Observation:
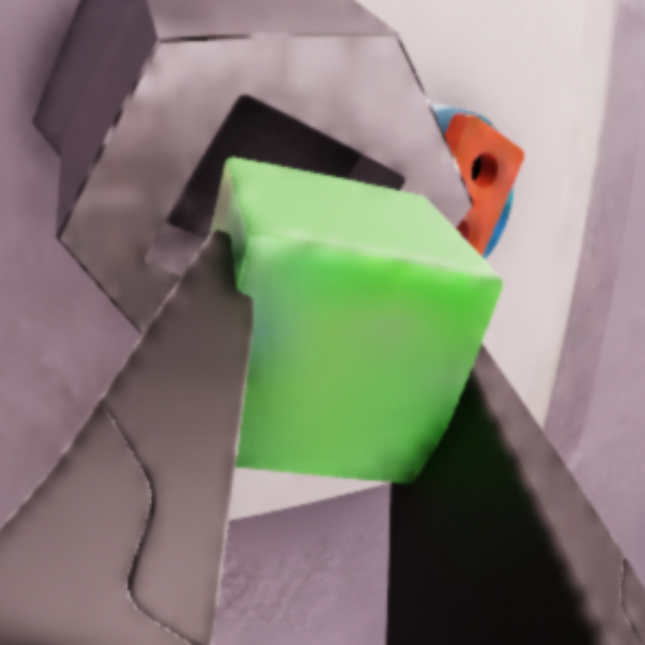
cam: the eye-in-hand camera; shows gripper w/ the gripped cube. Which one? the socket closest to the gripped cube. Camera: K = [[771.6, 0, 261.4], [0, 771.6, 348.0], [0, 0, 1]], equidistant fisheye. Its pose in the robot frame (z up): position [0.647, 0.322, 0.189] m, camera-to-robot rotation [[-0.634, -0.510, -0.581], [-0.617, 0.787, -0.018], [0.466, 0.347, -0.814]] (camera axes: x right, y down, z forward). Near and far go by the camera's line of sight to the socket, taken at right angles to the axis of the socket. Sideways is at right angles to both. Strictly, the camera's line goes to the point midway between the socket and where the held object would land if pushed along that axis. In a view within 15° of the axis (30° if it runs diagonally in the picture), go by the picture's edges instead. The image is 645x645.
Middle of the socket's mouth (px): [276, 218]
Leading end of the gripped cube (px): [304, 269]
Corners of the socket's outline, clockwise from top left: [240, 91], [408, 178], [305, 323], [142, 261]
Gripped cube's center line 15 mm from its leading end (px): [326, 322]
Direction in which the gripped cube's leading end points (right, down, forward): [-0.12, -0.49, 0.86]
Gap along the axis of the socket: 14.9 mm
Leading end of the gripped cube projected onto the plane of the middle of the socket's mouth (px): [280, 216]
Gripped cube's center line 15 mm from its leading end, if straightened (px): [334, 337]
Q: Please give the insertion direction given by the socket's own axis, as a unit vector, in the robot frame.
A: [-0.01, -0.38, -0.93]
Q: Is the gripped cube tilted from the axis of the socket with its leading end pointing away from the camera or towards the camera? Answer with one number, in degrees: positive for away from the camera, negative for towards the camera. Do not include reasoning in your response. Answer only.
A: 10
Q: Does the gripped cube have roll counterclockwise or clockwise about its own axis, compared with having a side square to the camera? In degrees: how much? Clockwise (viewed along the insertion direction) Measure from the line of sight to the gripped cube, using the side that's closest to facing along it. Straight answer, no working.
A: 36° clockwise
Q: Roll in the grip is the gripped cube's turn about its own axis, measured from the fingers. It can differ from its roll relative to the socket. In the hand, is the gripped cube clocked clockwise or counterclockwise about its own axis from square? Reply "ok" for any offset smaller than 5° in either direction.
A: Counterclockwise
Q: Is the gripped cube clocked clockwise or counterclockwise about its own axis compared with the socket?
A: Counterclockwise
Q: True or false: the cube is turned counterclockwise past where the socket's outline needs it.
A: True
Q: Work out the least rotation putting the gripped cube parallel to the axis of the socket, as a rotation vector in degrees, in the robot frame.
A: [-3, -9, 4]
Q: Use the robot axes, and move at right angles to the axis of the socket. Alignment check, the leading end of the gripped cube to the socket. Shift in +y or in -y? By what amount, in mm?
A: 0.5 mm +y
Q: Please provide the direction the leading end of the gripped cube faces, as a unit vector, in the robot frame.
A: [-0.17, -0.33, -0.93]
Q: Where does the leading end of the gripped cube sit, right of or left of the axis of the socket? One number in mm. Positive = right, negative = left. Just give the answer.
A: 0.6
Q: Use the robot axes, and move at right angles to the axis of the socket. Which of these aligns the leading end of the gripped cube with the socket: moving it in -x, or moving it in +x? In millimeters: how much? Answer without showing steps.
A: 0.2 mm +x
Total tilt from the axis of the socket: 10°
